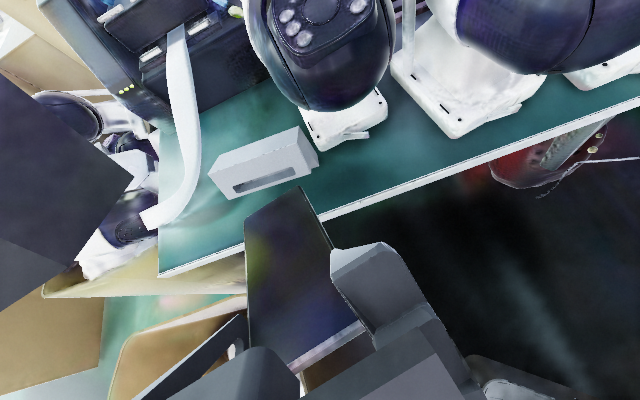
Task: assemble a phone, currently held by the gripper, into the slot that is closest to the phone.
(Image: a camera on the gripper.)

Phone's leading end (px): [273, 204]
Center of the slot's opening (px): [263, 180]
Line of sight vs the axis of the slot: 37°
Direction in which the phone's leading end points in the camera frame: [-0.30, -0.48, 0.82]
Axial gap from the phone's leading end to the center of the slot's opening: 16.1 mm
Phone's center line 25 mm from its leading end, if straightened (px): [269, 220]
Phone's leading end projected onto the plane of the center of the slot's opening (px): [275, 194]
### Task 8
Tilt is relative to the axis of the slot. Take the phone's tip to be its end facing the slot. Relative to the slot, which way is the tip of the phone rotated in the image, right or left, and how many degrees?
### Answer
Left, 12 degrees
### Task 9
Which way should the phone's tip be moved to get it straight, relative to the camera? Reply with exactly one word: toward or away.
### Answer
toward
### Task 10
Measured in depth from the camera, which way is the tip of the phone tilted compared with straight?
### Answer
Away from the camera
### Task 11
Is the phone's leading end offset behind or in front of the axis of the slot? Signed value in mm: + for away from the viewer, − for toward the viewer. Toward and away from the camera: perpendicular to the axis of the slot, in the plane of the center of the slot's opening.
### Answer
15.3
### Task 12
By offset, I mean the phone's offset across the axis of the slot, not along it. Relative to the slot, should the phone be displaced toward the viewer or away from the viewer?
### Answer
Toward the viewer
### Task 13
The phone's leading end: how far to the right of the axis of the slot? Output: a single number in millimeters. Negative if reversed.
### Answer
15.4
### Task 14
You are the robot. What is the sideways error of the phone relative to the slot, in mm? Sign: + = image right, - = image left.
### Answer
+15.4 mm
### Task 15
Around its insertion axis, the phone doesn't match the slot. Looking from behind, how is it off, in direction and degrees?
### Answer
Counter-clockwise by 6°
